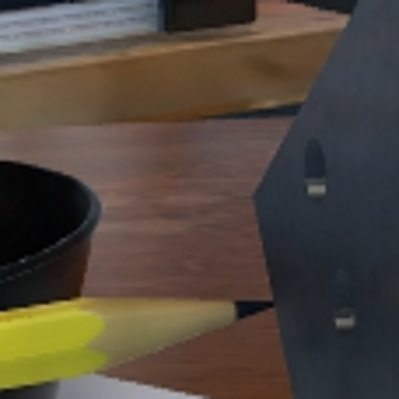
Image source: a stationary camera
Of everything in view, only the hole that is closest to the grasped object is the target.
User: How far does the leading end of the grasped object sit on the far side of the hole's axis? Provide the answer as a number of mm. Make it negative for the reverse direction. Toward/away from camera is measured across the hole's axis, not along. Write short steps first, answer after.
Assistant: Leading end at (276, 303), hole at (343, 304)
Gap along the axis ≈ 6.3 mm
Pushed straight in, it lands at (337, 297)
Its miss has a component of 5.1 px to the far side
Scale that way ≈ 3.2 px/mm
Offset = 5.1 / 3.2 = 1.6 mm
Answer: 1.6
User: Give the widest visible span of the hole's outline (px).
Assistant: 69 px
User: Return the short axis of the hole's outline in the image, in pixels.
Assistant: 22 px
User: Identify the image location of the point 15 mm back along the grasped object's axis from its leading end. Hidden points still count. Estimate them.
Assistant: (128, 328)
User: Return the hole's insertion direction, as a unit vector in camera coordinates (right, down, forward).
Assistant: [0.99, -0.11, 0.11]
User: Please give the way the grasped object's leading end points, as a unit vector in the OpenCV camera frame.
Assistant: [0.98, -0.17, 0.06]
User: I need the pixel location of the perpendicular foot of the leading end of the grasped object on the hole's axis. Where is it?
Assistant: (281, 310)
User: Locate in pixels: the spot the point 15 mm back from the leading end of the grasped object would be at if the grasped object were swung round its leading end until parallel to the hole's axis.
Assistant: (128, 318)
